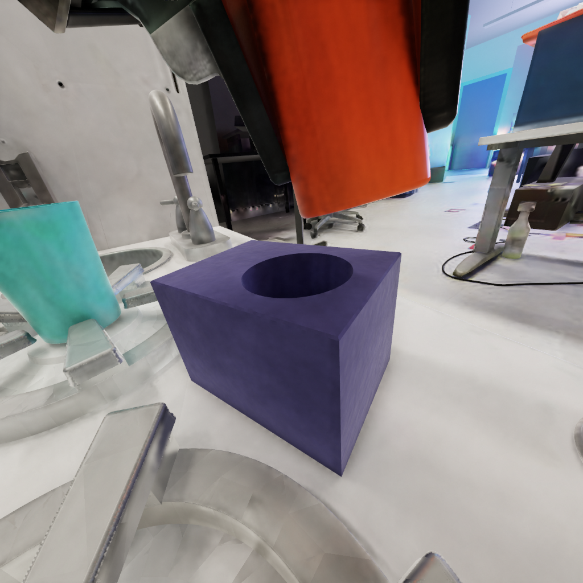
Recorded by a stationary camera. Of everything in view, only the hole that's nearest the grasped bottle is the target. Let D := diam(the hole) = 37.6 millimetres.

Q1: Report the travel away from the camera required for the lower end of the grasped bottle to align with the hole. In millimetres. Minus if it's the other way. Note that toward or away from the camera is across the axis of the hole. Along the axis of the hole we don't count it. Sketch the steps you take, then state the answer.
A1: Bottom at (360, 202), hole at (296, 271)
Gap along the axis ≈ 20.3 mm
Pushed straight in, it lands at (358, 269)
Its miss has a component of 1.5 px toward the camera
Scale that way ≈ 1.16 px/mm
Offset = 1.5 / 1.16 = 1.3 mm
Answer: 1.3

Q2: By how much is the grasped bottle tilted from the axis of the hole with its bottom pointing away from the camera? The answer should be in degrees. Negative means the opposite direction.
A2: -7

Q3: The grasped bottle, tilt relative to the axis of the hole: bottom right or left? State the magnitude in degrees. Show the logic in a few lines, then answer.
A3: Bottom at (360, 202)
30 mm back along its center line: (338, 76)
If it were straight, that would be at (364, 62)
The difference has a component of 24.2 px left
At about 4.43 px/mm, that's 24.2 / 4.43 = 5.5 mm
Its rear end leans asin(5.5 / 30) = 11° that way, so its bottom points right
Answer: right, 11°

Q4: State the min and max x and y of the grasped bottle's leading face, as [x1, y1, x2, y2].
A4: [301, 183, 430, 219]

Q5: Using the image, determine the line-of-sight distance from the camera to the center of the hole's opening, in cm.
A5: 8.1 cm

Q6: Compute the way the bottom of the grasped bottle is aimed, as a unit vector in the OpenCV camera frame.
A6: [0.27, 0.91, 0.31]

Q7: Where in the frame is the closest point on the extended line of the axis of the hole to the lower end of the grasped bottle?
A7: (289, 208)
